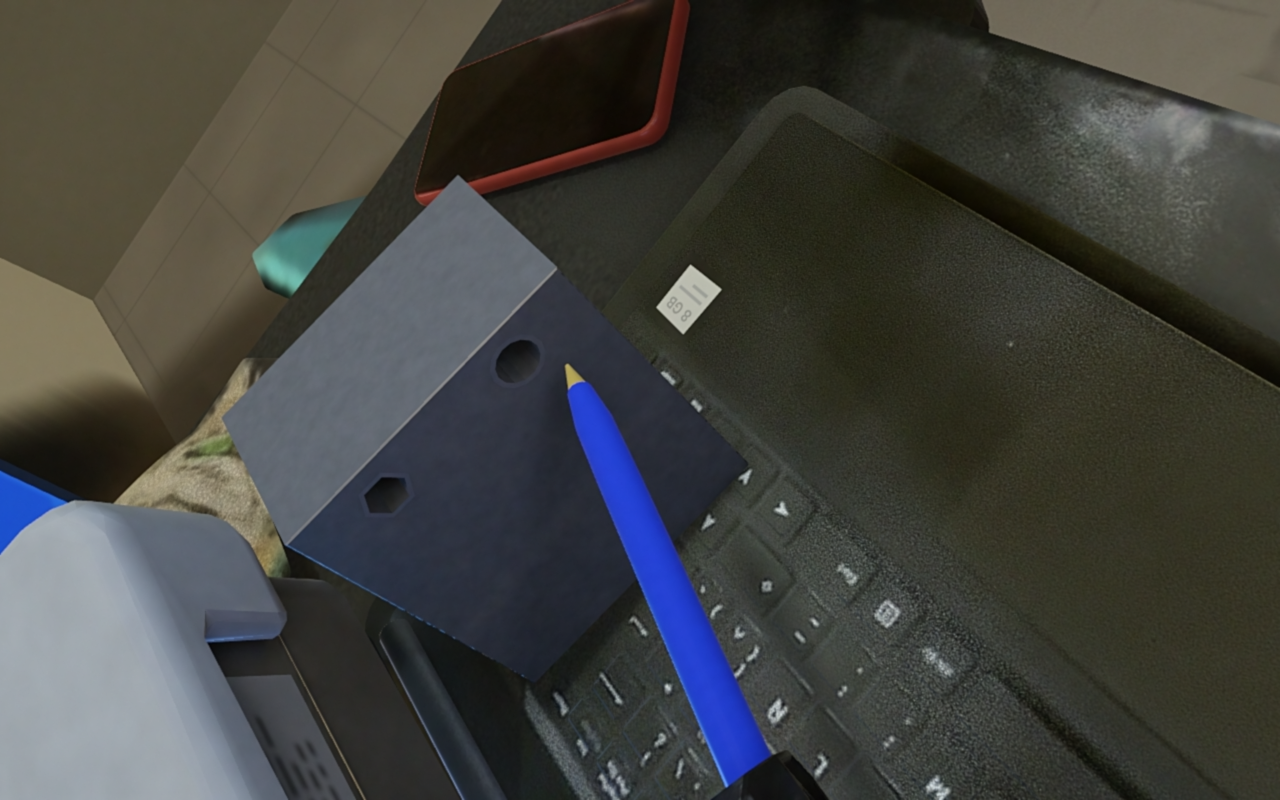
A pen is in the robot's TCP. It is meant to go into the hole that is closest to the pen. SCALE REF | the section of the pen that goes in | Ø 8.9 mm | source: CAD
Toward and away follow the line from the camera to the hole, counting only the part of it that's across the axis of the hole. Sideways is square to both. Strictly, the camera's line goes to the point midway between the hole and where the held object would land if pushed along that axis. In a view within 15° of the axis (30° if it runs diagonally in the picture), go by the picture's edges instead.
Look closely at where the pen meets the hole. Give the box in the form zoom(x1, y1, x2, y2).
zoom(450, 260, 680, 490)
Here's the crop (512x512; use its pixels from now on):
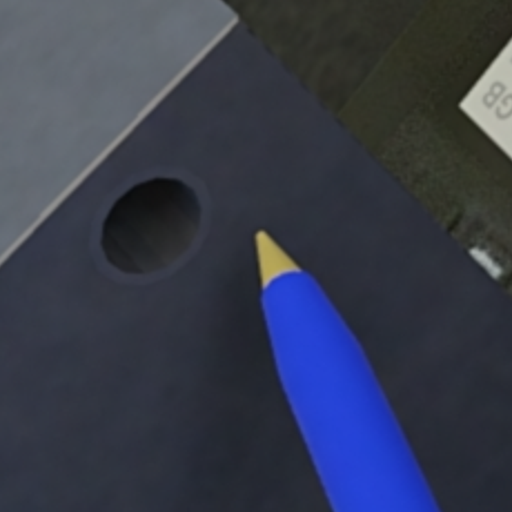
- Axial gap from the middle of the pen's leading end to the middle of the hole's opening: 10.3 mm
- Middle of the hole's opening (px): (151, 226)
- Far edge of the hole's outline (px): (180, 256)
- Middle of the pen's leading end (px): (261, 235)
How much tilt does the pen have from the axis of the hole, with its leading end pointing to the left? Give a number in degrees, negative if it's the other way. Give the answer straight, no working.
-12.6
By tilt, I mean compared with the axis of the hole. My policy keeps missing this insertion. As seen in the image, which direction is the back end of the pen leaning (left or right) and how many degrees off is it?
Left, 12.6 degrees
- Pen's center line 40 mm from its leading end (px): (372, 487)
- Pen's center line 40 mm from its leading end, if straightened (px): (459, 442)
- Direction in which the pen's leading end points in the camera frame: [-0.30, -0.61, 0.73]
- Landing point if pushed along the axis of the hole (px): (216, 188)
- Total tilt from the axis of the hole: 13.1 degrees
